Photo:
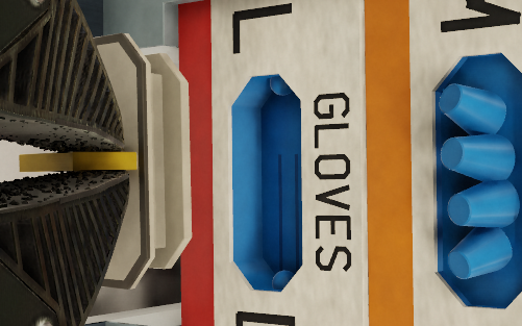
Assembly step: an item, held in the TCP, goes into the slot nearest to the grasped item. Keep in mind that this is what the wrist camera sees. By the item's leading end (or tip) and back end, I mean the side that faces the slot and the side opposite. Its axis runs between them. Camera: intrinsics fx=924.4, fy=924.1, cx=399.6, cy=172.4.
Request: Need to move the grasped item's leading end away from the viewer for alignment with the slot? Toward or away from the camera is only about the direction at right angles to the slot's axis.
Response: No

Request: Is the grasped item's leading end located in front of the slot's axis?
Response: No
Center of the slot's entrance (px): (264, 182)

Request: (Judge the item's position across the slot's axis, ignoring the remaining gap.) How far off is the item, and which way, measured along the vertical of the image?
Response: 5.4 mm toward the top

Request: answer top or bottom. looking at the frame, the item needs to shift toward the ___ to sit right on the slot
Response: bottom
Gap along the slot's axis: 35.9 mm

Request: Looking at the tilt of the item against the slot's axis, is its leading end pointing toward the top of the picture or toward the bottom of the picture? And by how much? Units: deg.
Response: Up, 0.9°
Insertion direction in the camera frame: [0.55, 0.00, 0.83]

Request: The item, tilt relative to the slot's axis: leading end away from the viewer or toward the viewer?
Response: Toward
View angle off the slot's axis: 41.8°
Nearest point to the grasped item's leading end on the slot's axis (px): (161, 184)
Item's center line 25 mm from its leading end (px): (61, 162)
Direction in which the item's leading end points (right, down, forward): [0.60, -0.02, 0.80]
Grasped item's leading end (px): (155, 161)
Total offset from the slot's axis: 5.7 mm
